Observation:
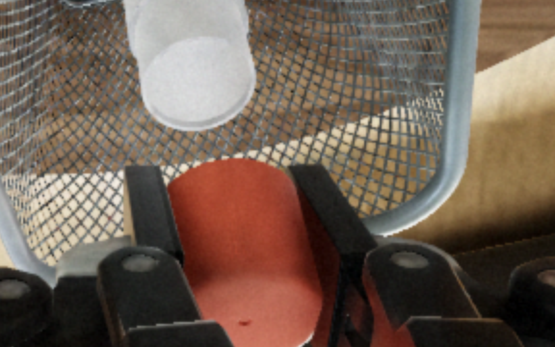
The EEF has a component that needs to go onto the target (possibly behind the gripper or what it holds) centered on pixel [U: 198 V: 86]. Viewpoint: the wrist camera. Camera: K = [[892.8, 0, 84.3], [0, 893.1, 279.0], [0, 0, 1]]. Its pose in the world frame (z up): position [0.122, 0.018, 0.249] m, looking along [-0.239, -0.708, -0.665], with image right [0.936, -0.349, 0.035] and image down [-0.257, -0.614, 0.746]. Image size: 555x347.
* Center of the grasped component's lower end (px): (225, 212)
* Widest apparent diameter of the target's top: 115 px
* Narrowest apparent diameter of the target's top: 92 px
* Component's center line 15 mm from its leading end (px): (236, 273)
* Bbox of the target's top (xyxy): [141, 36, 255, 130]
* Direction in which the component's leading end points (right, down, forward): [-0.02, -0.74, 0.67]
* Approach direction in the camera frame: [-0.03, -0.75, 0.66]
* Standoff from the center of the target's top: 31 mm
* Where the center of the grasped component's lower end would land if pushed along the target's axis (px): (204, 109)
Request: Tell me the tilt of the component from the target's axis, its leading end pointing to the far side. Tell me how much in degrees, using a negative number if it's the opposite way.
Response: 1
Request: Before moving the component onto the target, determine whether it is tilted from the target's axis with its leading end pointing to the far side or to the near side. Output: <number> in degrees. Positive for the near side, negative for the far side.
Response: -1
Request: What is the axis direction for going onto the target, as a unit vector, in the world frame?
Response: [0.00, 0.00, -1.00]
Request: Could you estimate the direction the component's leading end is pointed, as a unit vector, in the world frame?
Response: [0.01, -0.01, -1.00]
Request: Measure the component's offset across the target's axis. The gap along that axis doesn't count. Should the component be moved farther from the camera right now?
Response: No
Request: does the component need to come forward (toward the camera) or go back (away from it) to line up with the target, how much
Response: forward, 6 mm
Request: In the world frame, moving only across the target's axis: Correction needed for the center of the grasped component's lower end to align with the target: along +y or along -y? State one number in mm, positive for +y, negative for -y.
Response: 6
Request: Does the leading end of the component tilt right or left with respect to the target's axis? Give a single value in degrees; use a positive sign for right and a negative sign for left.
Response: 1
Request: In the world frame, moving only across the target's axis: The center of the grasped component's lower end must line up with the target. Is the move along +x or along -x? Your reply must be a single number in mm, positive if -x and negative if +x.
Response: 0
